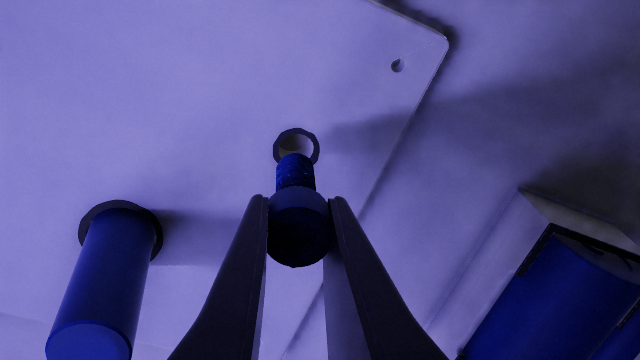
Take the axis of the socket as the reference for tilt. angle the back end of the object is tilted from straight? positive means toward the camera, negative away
+2°
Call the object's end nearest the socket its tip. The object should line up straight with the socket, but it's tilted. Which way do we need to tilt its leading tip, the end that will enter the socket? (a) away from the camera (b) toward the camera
b
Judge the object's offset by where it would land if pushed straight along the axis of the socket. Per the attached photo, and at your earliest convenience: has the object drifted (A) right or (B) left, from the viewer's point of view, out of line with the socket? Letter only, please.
B
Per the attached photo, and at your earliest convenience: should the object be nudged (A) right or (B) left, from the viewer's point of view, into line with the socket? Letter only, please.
A
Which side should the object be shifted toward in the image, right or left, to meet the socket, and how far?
Right, 1 mm
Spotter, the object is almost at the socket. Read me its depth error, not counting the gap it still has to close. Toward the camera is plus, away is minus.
+4 mm
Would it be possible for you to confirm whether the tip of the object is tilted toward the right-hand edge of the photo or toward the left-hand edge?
It is tilted toward the right-hand edge.
